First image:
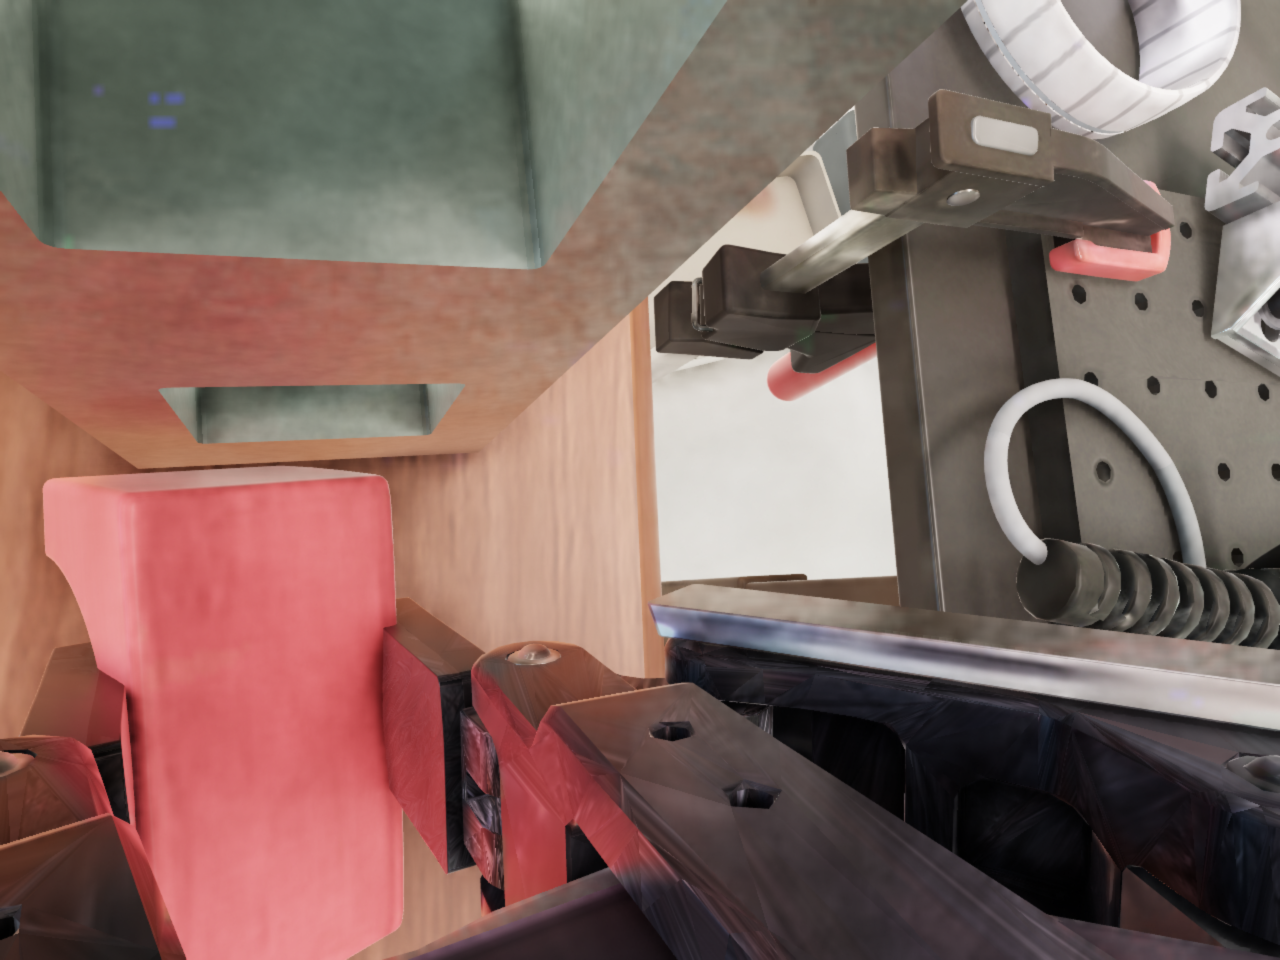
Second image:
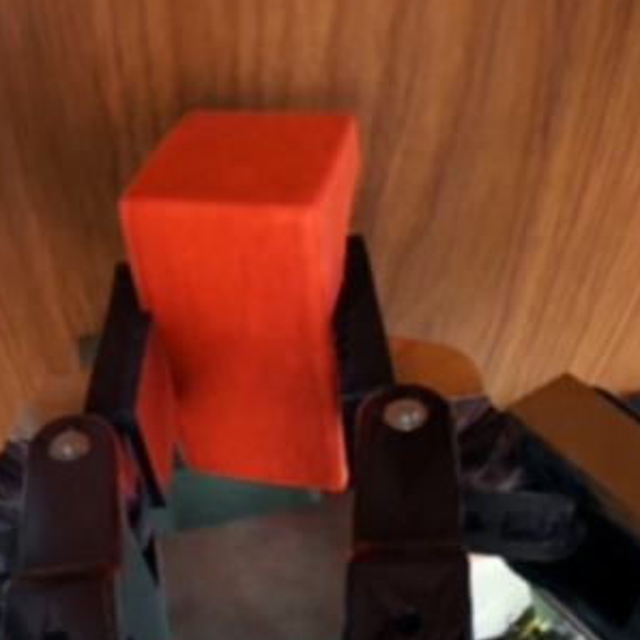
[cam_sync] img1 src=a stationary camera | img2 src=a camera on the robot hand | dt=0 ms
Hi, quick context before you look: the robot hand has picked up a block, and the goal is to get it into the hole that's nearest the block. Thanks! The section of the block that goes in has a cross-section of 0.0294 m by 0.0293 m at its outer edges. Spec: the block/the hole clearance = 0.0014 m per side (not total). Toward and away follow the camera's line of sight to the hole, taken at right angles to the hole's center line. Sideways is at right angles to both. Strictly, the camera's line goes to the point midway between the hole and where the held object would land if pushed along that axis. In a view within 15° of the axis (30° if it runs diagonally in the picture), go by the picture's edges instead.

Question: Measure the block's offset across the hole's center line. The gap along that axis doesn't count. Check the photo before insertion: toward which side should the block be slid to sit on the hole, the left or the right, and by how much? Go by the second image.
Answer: The left, 12 mm

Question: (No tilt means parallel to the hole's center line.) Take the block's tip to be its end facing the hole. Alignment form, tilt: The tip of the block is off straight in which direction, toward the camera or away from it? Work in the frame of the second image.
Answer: The tip is off straight by 12.6° toward the camera.

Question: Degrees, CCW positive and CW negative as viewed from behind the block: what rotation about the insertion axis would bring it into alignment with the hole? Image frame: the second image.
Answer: 26.7°

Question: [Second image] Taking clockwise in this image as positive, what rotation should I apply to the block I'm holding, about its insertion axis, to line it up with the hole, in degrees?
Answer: -26.7°

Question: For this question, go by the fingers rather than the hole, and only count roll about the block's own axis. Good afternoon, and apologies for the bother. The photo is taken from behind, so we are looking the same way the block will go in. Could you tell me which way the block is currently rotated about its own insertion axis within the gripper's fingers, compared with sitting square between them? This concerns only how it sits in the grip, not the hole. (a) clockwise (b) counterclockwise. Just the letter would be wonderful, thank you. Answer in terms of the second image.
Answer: a

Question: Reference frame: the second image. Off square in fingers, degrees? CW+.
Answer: +17.3°

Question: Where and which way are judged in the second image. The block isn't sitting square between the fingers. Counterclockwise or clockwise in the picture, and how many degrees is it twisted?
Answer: Clockwise, 17.3°
